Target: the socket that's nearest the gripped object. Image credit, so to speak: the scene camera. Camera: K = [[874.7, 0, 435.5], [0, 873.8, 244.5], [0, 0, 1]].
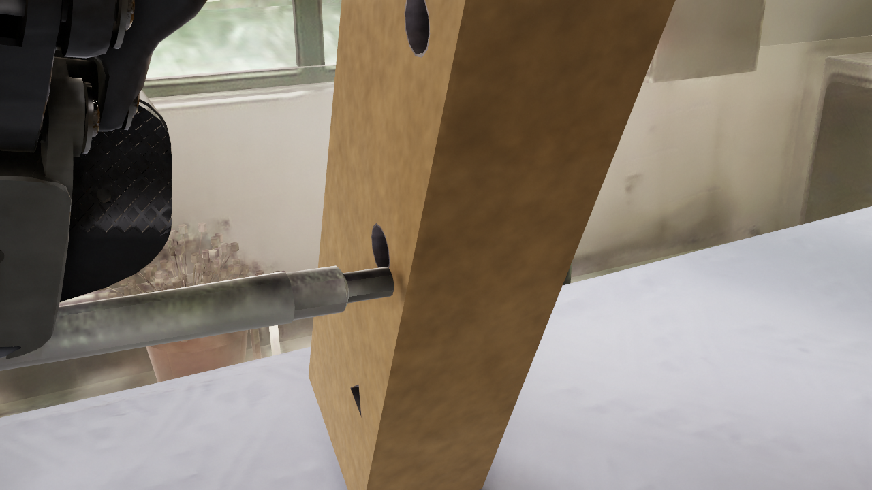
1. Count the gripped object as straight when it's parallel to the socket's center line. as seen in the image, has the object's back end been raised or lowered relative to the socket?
it's been raised.

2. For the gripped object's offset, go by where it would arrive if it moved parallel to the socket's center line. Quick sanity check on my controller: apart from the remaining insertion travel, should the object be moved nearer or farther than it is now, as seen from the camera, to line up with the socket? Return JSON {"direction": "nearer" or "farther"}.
{"direction": "farther"}

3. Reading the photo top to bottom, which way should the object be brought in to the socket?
Toward the top

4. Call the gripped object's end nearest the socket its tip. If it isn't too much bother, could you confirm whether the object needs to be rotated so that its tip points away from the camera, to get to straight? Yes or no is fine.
No

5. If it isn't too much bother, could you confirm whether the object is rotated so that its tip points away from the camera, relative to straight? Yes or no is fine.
Yes

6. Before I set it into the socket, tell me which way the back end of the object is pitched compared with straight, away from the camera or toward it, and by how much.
Toward the camera by 3°
